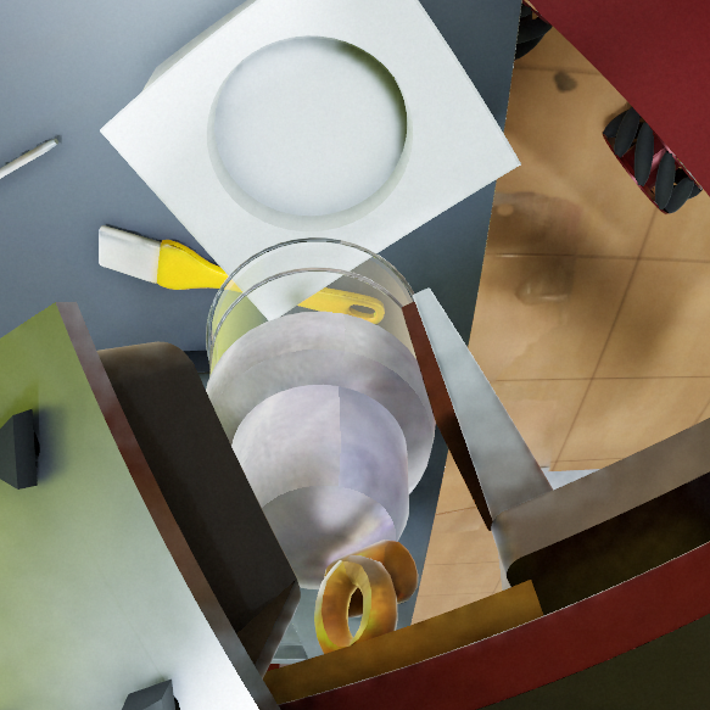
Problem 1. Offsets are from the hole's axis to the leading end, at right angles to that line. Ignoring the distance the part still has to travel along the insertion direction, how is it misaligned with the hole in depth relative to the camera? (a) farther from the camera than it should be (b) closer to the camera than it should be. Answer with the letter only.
a

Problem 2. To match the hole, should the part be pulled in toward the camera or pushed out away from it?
Pulled in

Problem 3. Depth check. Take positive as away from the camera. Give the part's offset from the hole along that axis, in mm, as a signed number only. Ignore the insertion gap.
+41.2

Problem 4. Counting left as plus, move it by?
4.0 mm

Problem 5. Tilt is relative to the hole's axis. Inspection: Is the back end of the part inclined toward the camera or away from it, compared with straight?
The back end is inclined 4.3° toward the camera.
